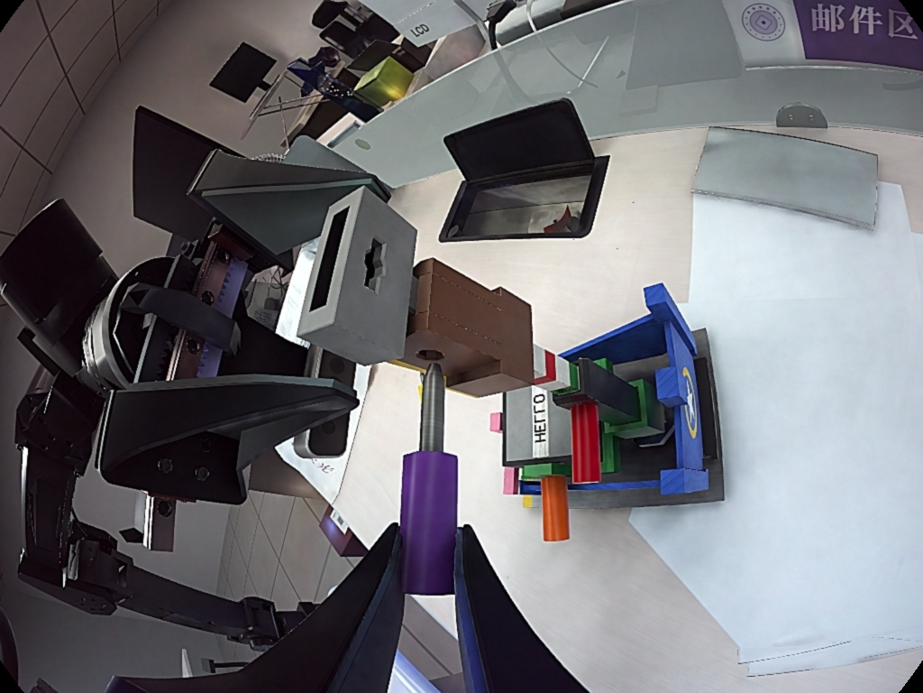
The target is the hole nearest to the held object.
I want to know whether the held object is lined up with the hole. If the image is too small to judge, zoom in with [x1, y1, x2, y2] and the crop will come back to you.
[370, 270, 530, 430]
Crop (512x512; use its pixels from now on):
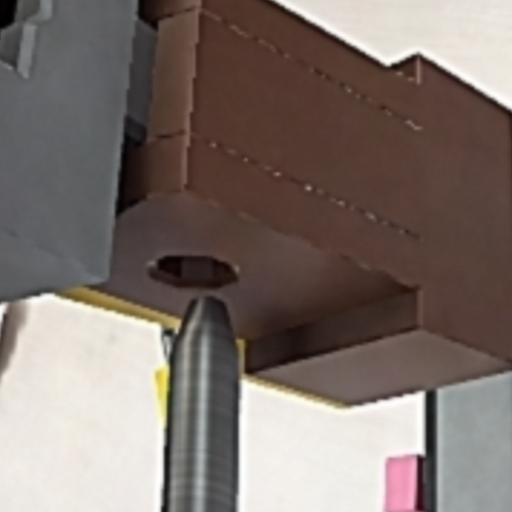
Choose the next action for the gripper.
Swing the held object's back end 9 deg further from the camera, pivoting on its leading end. Move the held object 1.7 mm to the left and 1.6 mm nearer to the camera. Then guide it straight in.
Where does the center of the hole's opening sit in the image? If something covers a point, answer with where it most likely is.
[192, 271]
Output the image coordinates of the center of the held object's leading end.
[207, 303]
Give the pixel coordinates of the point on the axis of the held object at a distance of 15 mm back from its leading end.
[201, 444]
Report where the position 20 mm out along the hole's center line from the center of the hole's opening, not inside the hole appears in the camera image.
[180, 471]
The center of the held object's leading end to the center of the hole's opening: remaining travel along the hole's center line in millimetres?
2.6 mm
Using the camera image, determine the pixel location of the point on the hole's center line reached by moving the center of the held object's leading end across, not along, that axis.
[190, 296]
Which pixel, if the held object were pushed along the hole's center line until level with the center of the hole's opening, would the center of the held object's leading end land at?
[208, 278]
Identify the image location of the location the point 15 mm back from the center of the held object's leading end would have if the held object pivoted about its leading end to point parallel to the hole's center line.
[198, 451]
